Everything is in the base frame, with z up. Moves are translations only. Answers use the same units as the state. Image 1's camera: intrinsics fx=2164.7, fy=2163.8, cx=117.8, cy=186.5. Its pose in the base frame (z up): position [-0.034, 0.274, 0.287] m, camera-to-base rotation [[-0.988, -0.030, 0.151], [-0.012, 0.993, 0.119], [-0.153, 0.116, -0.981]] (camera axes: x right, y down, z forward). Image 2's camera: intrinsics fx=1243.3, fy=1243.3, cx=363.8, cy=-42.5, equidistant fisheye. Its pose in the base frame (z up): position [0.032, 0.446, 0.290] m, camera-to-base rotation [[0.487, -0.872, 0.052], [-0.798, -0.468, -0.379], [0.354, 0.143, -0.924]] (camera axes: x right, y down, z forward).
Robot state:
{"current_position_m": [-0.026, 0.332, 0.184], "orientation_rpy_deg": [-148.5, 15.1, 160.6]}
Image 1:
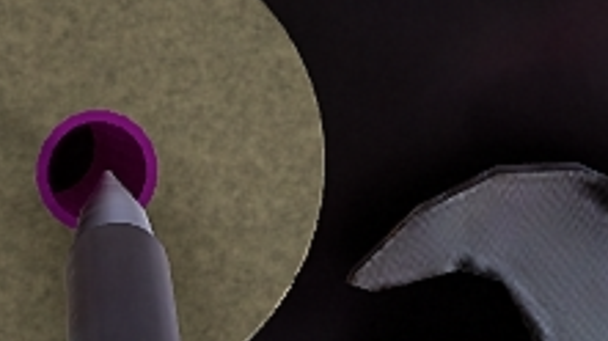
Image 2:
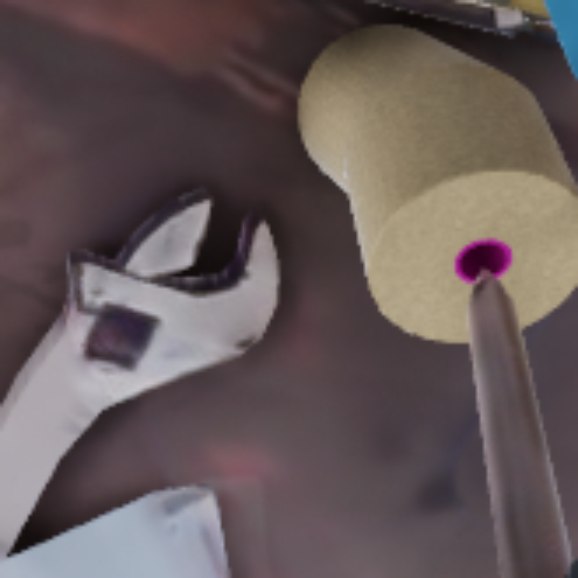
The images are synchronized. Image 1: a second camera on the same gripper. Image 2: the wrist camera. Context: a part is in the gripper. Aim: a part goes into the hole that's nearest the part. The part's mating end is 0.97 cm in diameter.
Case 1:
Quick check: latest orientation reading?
[-148.5, 15.1, 160.6]
